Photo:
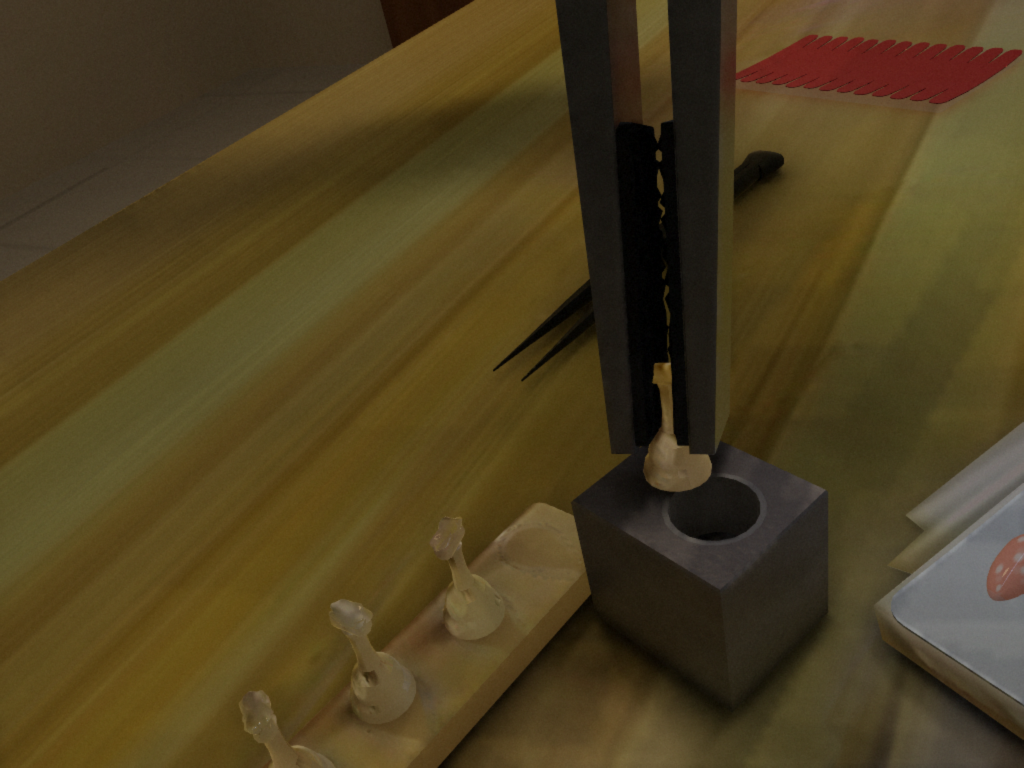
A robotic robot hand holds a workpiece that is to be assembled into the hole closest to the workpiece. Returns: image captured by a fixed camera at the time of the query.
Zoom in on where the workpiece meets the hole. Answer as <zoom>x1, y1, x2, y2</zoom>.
<zoom>530, 290, 820, 580</zoom>
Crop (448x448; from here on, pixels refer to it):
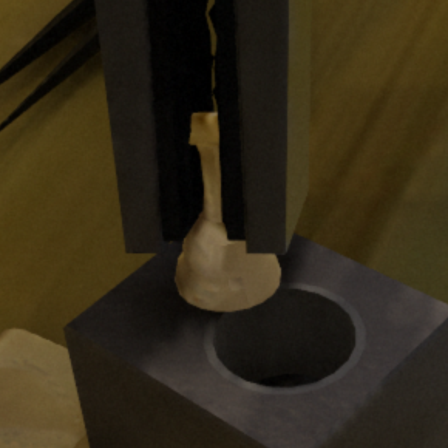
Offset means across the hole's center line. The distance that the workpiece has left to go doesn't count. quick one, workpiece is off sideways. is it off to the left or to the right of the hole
to the left
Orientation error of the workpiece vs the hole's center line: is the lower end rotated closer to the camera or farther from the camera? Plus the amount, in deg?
closer, 5°
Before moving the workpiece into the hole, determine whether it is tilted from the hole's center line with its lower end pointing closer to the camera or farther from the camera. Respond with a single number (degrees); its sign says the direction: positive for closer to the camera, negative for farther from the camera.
+5
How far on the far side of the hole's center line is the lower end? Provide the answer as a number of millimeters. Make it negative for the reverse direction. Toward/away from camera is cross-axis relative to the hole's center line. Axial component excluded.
+9
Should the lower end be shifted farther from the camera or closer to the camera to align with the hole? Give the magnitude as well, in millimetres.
closer, 9 mm
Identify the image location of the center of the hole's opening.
[283, 336]
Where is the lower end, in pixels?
[228, 279]
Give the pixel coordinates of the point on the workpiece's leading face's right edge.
[281, 275]
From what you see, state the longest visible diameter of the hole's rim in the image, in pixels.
142 px
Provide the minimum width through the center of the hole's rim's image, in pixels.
98 px
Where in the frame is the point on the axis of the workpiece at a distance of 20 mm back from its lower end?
[211, 133]
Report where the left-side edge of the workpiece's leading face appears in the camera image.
[175, 284]
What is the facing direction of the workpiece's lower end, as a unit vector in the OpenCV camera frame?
[0.18, 0.85, 0.49]
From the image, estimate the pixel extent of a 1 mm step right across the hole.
9.2
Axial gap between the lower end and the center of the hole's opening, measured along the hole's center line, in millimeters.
1 mm
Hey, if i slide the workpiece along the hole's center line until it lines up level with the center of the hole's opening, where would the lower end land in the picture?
[228, 284]
